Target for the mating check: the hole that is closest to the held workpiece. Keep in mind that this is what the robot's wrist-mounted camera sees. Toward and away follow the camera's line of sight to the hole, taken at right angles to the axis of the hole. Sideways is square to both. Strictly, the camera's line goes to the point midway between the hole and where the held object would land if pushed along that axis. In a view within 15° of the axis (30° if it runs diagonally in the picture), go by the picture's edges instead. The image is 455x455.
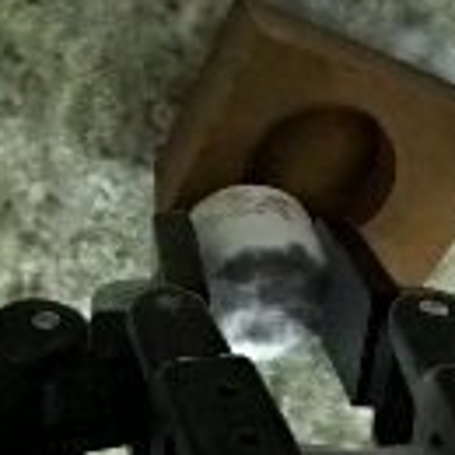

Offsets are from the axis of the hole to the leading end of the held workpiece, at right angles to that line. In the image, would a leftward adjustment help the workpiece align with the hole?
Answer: No
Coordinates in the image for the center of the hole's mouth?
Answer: (319, 174)
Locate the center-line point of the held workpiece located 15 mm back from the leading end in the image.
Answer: (256, 286)
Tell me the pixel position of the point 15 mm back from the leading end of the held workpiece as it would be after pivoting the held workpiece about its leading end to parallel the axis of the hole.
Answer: (253, 282)
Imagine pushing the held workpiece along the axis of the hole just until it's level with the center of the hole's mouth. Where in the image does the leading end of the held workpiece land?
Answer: (243, 236)
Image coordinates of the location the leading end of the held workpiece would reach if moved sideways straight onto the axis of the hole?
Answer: (322, 182)
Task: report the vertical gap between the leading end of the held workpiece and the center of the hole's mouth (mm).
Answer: 3.6
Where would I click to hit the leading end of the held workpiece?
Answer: (245, 244)
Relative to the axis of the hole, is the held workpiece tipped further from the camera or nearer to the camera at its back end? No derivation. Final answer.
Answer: further
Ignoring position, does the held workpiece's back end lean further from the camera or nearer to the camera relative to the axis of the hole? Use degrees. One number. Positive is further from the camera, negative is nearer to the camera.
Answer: 5
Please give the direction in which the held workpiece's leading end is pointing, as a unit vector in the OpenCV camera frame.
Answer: [-0.01, -0.49, 0.87]
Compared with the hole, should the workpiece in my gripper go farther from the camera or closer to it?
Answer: It should go closer to the camera.
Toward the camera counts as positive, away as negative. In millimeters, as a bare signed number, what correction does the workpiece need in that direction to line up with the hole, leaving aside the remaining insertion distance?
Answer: 8.3
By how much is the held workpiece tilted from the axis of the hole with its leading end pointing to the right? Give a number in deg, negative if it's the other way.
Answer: 0
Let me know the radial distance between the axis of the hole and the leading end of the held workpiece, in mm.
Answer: 20.6
